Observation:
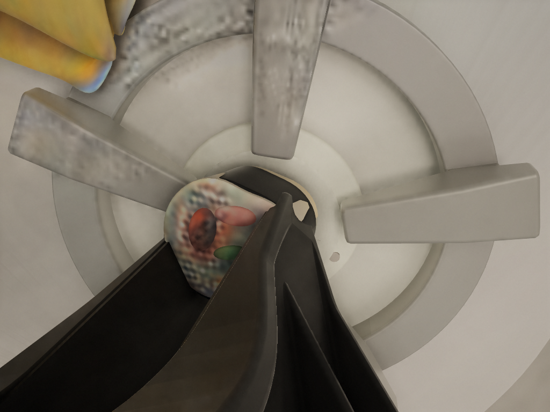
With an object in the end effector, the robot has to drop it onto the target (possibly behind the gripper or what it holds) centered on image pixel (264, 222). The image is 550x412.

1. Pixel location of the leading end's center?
(263,221)
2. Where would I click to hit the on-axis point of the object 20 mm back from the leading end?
(239,251)
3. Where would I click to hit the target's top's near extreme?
(286,153)
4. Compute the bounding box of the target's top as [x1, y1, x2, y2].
[191, 150, 341, 287]
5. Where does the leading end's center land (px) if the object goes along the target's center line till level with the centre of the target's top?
(265,215)
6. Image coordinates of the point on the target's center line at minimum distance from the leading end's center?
(263,228)
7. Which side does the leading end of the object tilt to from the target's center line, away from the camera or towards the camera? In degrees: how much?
away, 0.7°
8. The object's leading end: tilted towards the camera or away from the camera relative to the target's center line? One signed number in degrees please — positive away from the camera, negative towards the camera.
0.7
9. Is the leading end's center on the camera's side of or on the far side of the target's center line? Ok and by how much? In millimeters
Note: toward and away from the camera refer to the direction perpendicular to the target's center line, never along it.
camera's side, 2.1 mm
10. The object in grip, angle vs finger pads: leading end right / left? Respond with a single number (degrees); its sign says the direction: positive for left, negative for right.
-0.3
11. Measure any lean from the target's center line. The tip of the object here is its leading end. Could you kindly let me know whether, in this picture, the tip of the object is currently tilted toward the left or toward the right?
The tip is tilted toward the right.
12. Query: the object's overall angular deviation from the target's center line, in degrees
9.9°
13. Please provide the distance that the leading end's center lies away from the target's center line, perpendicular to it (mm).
2.1 mm
